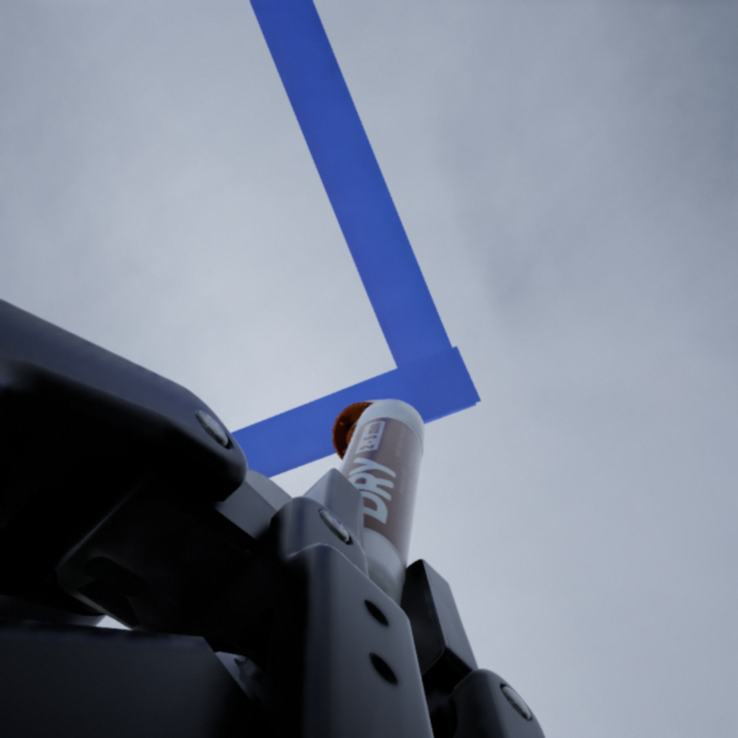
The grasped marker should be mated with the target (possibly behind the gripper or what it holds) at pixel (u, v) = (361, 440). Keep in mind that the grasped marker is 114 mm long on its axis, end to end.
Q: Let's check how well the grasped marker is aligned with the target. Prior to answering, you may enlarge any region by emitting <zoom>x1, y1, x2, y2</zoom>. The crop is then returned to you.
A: <zoom>330, 340, 500, 510</zoom>
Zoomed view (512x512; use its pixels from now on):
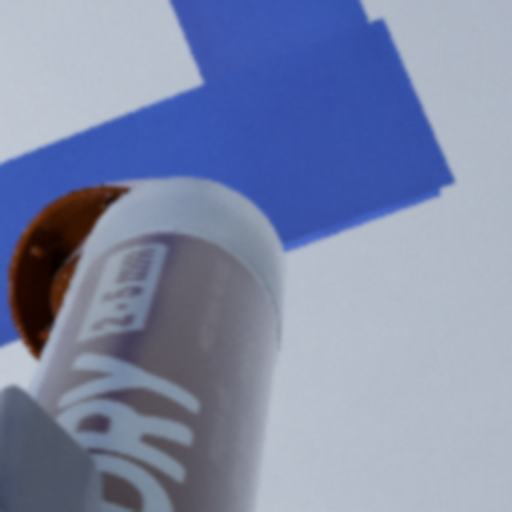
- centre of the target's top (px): (97, 301)
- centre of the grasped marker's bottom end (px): (184, 275)
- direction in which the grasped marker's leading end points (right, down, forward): [0.10, -0.22, 0.97]
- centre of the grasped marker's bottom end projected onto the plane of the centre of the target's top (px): (190, 270)
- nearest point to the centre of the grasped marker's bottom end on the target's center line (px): (90, 306)

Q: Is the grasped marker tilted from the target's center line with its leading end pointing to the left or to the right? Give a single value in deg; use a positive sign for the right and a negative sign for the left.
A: -6

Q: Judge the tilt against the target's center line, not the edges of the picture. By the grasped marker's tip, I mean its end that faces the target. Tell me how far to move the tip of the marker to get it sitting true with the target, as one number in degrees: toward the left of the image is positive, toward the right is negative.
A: -6°

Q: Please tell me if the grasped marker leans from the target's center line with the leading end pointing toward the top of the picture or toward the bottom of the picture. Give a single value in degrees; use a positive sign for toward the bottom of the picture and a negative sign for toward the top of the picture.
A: -7
